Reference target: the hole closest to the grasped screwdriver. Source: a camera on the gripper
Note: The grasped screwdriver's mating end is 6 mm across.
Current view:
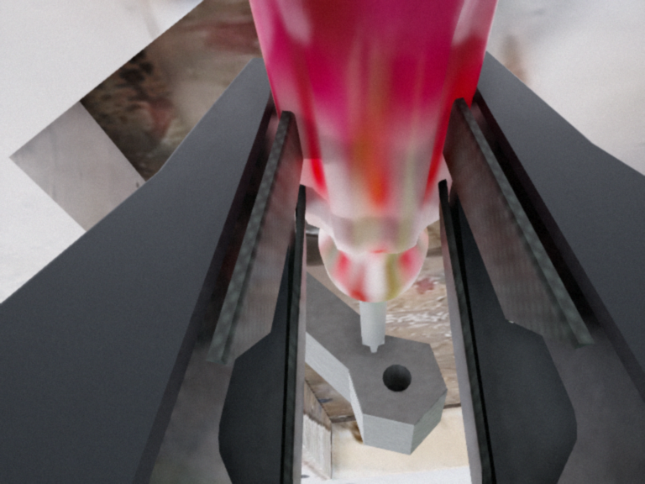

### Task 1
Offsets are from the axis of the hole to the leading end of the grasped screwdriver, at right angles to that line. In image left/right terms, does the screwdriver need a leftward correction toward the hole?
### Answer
No

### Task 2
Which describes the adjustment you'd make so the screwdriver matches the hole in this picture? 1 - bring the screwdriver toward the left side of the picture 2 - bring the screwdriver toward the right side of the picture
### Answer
2

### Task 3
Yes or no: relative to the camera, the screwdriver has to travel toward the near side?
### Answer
Yes

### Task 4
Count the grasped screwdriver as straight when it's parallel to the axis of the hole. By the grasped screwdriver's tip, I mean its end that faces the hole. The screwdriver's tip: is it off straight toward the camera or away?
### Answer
Away, by 11°.

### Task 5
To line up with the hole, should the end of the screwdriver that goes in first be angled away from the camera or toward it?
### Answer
toward

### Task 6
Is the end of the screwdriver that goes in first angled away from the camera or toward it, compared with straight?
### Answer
away
